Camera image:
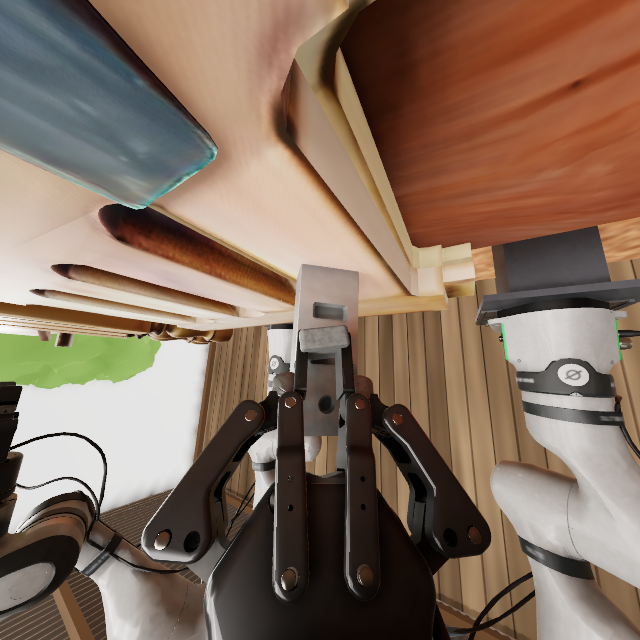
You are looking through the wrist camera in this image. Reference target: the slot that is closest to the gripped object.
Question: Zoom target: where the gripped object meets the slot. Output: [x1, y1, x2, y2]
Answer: [250, 300, 370, 420]
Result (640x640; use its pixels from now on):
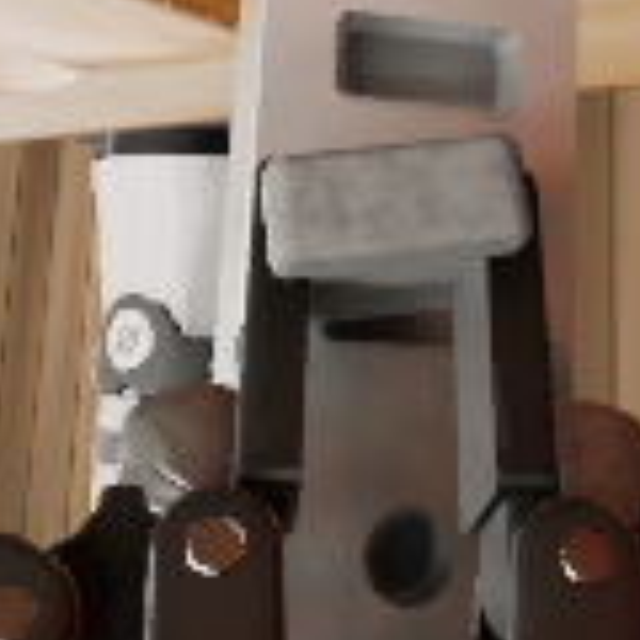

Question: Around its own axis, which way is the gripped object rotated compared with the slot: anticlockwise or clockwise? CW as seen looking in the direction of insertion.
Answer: anticlockwise

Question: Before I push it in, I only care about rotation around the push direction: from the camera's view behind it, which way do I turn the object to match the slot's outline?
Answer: Clockwise

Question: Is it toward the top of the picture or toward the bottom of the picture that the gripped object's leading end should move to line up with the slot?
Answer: down

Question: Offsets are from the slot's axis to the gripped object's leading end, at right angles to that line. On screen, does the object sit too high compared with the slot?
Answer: Yes

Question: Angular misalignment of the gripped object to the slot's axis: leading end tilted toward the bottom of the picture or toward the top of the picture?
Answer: down

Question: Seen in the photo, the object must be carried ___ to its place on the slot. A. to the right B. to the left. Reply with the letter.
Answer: A

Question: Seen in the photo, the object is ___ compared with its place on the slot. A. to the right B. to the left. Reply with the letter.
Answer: B

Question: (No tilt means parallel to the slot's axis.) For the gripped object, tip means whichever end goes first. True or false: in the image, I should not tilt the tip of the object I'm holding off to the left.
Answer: False
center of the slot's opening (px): [420, 298]
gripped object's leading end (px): [366, 275]
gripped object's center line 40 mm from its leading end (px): [399, 199]
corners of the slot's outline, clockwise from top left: [325, 246], [516, 259], [514, 350], [319, 339]
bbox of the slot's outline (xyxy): [319, 246, 516, 350]
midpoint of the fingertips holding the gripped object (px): [387, 201]
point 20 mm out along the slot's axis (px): [460, 293]
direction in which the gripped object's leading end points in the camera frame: [-0.09, 0.34, 0.94]

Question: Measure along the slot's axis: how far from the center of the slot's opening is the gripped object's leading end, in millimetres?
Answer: Can't tell exactly from this far: probably 0 to 18 mm. A closer look would settle it.
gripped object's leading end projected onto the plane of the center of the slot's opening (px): [351, 279]
